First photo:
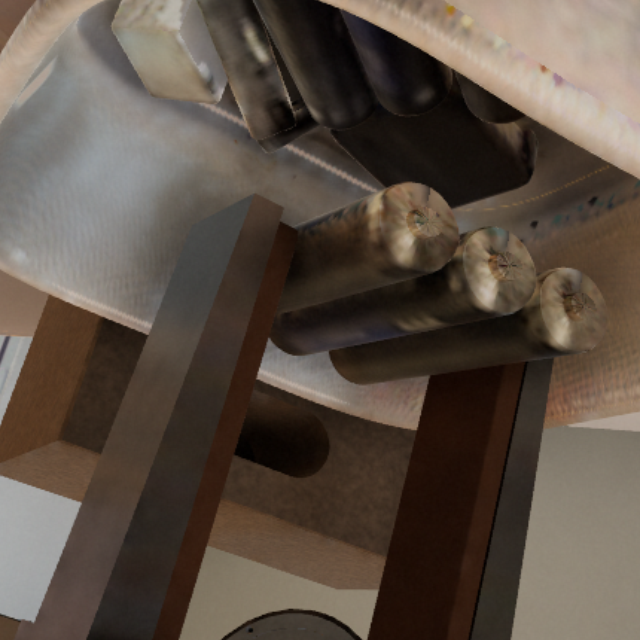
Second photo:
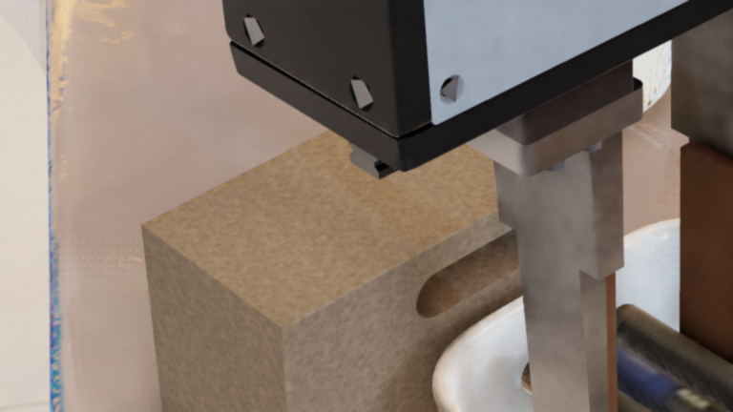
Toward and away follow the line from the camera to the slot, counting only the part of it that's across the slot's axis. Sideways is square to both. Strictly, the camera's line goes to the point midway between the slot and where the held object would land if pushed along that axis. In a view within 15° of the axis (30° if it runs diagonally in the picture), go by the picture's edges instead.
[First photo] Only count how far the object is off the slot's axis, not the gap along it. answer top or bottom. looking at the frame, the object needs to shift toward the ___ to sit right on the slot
bottom

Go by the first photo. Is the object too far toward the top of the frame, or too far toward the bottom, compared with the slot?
Too far toward the top

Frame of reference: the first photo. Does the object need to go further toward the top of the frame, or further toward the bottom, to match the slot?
Further toward the bottom

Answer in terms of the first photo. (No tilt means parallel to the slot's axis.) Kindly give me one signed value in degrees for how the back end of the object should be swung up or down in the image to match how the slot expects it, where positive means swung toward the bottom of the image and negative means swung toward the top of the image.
-5°
